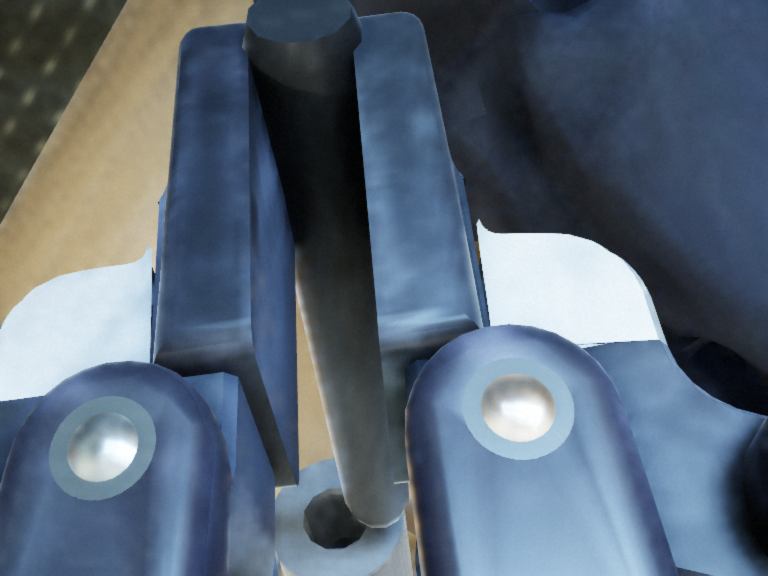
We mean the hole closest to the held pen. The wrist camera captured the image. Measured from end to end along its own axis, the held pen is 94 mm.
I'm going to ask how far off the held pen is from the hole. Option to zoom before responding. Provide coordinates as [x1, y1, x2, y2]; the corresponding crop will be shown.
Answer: [260, 336, 500, 576]
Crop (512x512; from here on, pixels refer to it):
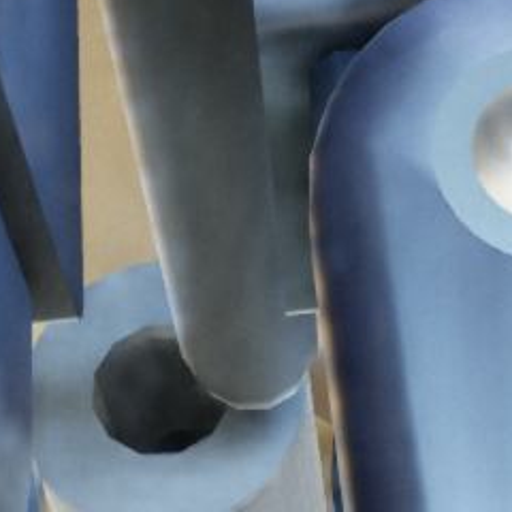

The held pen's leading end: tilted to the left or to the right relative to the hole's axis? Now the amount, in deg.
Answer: left, 0.7 degrees

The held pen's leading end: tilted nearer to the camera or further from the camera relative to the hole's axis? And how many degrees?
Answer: further, 0.8 degrees

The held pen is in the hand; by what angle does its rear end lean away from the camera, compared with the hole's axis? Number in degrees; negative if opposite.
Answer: -0.8

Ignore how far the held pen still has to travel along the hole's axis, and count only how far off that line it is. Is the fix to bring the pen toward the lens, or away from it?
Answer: Away from the lens, 3.3 mm.

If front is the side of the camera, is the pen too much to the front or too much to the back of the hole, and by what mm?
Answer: Too much to the front, 3.3 mm.
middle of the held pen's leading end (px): (253, 357)
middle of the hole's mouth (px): (161, 387)
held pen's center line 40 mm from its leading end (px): (208, 78)
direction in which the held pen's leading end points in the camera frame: [0.07, 0.64, 0.76]
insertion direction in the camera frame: [0.08, 0.65, 0.76]

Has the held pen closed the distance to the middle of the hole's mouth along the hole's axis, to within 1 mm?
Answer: no
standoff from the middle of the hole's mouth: 7.7 mm
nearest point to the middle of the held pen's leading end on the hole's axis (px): (150, 346)
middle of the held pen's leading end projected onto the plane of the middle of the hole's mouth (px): (261, 399)
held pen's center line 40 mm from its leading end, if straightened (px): (198, 72)
